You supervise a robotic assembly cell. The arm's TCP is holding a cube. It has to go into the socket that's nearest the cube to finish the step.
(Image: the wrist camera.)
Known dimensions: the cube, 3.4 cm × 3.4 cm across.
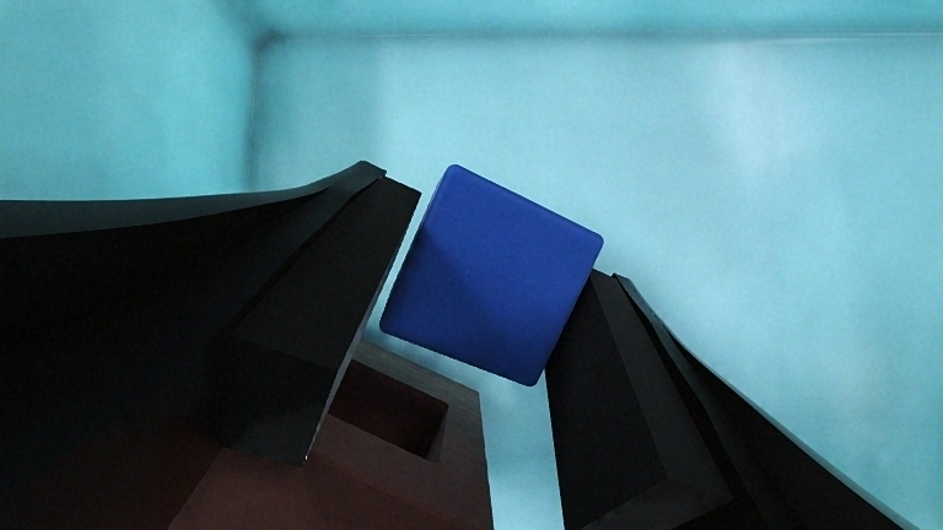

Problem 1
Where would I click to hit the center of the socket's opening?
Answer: [374, 394]

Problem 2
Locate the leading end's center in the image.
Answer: [451, 334]

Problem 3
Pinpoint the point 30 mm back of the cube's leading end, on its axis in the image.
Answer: [503, 219]

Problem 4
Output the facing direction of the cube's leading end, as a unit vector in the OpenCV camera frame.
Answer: [-0.41, 0.91, 0.07]

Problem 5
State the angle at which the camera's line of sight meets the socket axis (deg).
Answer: 71°

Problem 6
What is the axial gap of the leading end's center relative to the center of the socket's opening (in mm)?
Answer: 21 mm

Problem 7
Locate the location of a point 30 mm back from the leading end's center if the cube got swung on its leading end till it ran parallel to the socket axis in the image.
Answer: [502, 221]

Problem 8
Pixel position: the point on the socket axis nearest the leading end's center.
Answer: [411, 315]

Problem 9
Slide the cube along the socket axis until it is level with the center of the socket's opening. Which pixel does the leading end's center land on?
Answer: [414, 416]

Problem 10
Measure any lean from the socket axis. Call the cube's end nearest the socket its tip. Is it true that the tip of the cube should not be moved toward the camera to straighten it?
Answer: No

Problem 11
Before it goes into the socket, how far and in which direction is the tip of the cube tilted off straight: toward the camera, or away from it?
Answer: 9° away from the camera

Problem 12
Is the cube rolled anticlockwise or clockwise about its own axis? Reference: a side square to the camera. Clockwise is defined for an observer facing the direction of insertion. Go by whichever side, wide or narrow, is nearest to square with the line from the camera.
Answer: anticlockwise

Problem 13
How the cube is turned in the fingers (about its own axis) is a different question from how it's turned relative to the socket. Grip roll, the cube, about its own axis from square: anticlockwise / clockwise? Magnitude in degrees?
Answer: 0°

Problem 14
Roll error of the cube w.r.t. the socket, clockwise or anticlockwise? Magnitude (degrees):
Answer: anticlockwise, 13°

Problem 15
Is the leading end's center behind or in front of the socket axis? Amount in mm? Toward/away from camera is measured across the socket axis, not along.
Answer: in front, 2 mm

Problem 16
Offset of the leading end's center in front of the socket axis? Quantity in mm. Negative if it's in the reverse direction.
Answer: 2
